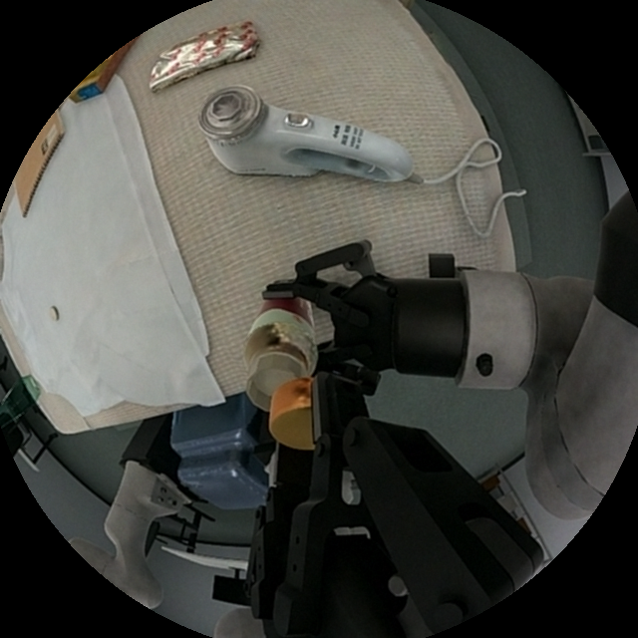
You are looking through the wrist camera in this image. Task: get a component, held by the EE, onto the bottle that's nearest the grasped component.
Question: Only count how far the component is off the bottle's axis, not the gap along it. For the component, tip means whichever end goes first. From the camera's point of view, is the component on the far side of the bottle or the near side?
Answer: The far side
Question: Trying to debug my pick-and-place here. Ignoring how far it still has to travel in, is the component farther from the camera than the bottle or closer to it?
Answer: Farther
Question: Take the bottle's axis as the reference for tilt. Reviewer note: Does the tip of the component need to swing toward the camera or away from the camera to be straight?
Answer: The tip needs to swing 5° away from the camera.
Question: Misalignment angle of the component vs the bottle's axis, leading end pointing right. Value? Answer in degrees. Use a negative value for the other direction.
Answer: 0
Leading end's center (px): (308,404)
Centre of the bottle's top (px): (276,392)
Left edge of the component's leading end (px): (271,402)
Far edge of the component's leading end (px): (306,425)
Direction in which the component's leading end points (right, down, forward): [-0.06, -0.46, 0.89]
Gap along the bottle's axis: 7.6 mm
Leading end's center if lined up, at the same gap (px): (275,400)
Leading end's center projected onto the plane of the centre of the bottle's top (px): (308,395)
